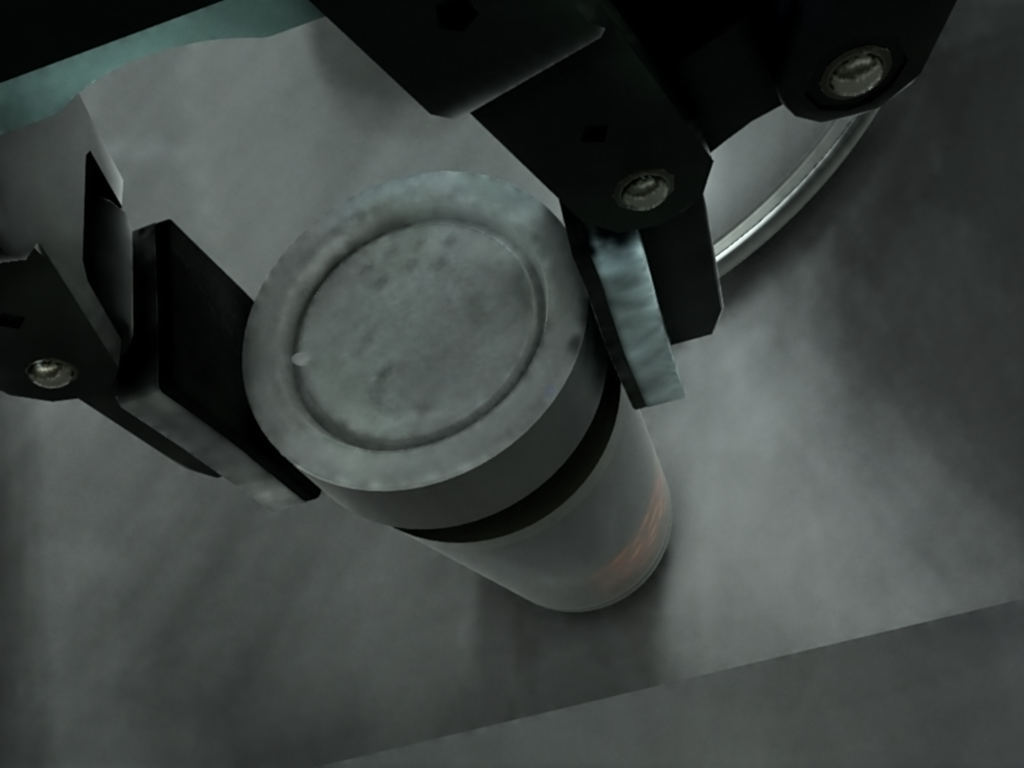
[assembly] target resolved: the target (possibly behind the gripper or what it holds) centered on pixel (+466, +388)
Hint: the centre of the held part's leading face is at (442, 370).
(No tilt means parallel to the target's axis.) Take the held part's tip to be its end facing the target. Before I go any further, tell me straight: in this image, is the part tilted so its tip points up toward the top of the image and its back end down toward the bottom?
No

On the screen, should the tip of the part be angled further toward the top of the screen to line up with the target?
Yes

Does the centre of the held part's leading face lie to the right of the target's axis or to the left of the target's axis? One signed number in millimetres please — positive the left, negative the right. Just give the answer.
0.3

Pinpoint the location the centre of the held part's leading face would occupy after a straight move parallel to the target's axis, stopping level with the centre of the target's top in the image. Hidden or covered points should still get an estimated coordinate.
(463, 392)

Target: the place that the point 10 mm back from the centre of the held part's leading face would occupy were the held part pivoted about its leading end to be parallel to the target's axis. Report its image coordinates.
(416, 342)

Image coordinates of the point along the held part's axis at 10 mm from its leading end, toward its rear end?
(414, 330)

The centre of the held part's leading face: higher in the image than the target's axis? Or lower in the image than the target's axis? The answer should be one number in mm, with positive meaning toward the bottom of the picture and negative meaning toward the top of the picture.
0.6

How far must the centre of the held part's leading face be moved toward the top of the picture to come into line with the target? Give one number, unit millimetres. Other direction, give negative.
0.6

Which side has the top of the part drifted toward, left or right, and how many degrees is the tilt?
Left, 2°

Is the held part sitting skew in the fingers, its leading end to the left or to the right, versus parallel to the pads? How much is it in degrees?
0°

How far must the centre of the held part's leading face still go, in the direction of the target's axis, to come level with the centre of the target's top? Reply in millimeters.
9.2 mm
